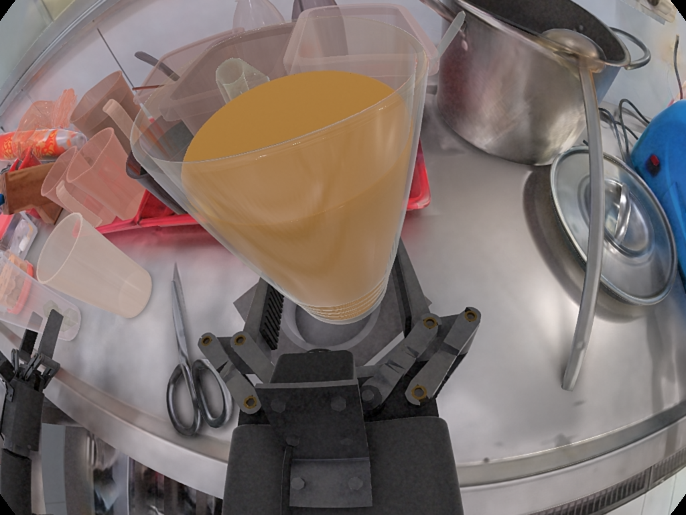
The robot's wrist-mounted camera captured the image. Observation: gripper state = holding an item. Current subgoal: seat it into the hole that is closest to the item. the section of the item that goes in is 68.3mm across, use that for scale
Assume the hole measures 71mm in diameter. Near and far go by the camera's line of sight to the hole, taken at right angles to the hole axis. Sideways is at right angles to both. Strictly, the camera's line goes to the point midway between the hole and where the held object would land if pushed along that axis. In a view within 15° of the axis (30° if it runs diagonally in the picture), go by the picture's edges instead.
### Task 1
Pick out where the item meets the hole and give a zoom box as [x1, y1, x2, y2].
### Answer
[140, 0, 550, 410]
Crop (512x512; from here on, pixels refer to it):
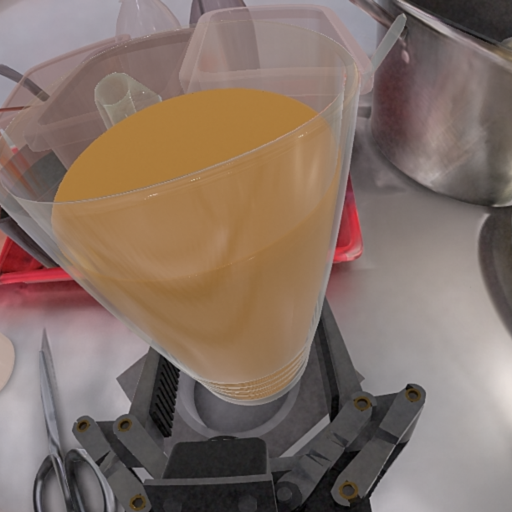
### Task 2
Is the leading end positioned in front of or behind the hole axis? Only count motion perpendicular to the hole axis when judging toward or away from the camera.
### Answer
behind
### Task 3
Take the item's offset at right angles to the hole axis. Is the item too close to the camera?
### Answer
No.
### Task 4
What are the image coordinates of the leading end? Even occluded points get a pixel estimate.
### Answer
(251, 351)
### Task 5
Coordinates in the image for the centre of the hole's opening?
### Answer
(233, 374)
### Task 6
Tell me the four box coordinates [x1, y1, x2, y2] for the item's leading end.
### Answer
[198, 303, 307, 405]
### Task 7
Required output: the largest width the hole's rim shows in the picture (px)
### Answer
116
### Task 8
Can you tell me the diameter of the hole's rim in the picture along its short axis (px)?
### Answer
108
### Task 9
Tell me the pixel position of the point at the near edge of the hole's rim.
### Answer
(257, 427)
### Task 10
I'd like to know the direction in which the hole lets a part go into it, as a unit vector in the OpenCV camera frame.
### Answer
[0.14, 0.45, 0.88]
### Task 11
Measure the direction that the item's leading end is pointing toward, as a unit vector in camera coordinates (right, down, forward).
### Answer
[0.13, 0.45, 0.88]
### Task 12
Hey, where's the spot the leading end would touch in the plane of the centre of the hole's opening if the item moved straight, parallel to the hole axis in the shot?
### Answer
(255, 360)
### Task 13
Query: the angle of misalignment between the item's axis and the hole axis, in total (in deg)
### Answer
1
